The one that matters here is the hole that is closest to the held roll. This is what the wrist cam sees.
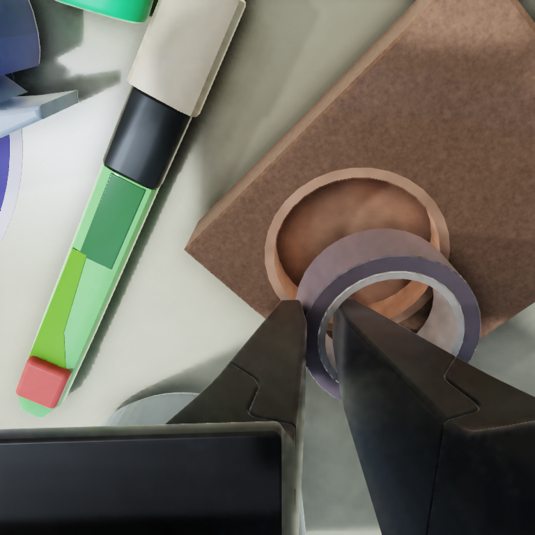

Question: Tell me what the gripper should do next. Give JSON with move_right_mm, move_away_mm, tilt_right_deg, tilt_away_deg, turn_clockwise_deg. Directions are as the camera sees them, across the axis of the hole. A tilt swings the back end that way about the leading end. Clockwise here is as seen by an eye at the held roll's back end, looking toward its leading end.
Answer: {"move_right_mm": -2.1, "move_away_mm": -10.8, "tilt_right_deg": -6, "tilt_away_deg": 1, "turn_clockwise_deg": 0}

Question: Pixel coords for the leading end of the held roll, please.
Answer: [375, 303]

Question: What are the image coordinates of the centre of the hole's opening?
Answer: [355, 257]

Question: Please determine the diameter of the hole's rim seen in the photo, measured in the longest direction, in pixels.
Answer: 166 px

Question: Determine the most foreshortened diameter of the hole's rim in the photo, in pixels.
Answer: 147 px

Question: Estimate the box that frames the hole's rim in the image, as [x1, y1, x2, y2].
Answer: [274, 177, 440, 326]

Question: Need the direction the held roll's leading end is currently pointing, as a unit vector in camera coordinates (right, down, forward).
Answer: [-0.03, -0.41, 0.91]

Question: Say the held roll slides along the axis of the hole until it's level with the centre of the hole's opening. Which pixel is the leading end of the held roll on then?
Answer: [373, 295]

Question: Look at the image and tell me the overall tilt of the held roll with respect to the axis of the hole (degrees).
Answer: 6°
